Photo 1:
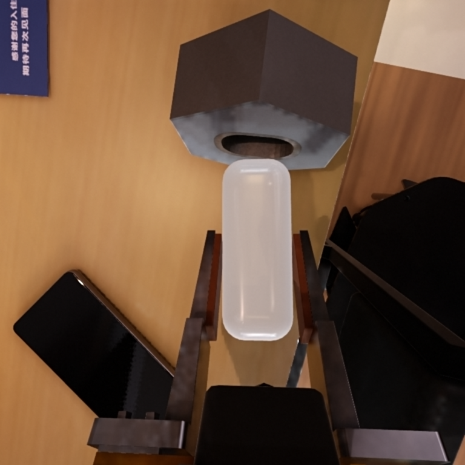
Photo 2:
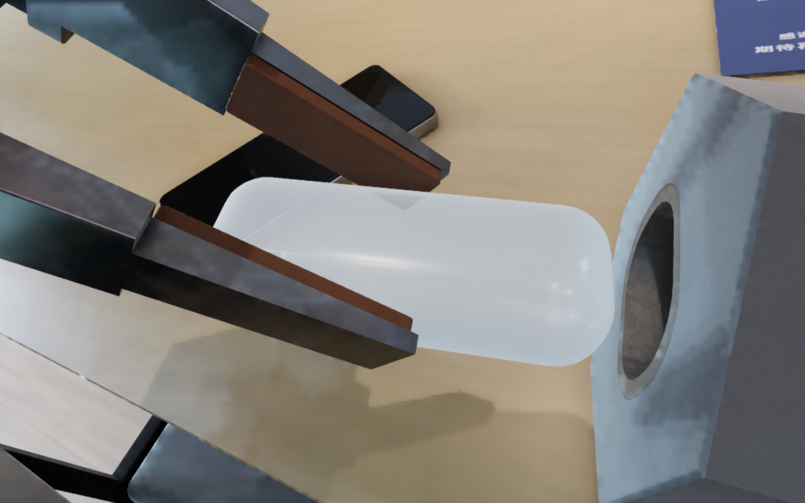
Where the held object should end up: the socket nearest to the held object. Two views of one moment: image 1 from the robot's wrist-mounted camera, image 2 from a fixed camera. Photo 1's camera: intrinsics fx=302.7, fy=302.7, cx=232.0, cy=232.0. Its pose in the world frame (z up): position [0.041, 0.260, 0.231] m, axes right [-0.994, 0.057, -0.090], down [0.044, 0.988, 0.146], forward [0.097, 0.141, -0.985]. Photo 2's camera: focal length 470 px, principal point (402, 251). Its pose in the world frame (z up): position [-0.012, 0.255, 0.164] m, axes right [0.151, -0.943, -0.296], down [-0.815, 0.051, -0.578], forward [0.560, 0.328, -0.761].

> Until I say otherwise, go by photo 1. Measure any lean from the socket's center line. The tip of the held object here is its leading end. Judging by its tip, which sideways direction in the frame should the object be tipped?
Right
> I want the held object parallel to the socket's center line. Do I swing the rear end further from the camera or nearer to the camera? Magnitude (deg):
further, 1 degree
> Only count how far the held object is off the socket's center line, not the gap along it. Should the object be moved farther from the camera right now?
No
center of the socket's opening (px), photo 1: (257, 147)
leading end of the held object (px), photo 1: (255, 161)
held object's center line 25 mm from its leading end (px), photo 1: (256, 209)
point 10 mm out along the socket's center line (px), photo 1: (254, 166)
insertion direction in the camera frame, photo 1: [0.12, -0.99, 0.08]
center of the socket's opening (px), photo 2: (645, 289)
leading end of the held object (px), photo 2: (608, 290)
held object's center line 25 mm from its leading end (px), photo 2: (487, 275)
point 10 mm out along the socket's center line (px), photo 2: (593, 277)
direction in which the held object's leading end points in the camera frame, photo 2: [0.98, 0.11, -0.16]
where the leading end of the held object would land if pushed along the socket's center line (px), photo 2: (640, 297)
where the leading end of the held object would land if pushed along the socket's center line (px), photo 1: (257, 149)
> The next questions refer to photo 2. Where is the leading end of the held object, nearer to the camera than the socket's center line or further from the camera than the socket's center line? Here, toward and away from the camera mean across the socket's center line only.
further
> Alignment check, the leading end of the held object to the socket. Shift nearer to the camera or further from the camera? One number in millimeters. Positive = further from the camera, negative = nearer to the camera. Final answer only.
-2.6
